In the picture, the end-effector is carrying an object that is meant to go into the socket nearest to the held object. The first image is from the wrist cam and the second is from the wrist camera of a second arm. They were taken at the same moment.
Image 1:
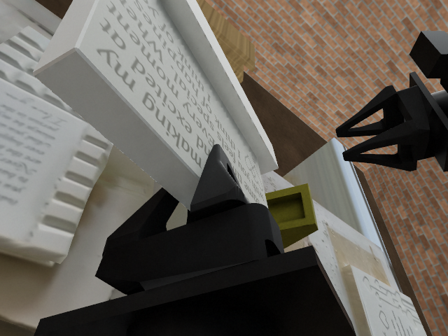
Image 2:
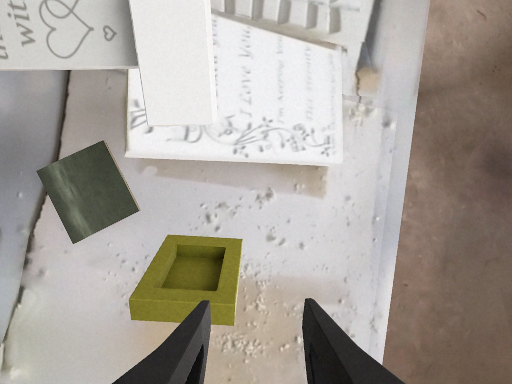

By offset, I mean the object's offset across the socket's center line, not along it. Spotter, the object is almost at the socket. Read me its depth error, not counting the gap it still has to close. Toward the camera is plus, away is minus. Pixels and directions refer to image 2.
-2.7 mm

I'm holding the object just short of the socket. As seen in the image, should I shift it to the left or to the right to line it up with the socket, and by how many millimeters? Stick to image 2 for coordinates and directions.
To the right, 2.0 mm

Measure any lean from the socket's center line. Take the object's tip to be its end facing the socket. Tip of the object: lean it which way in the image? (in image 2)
Left
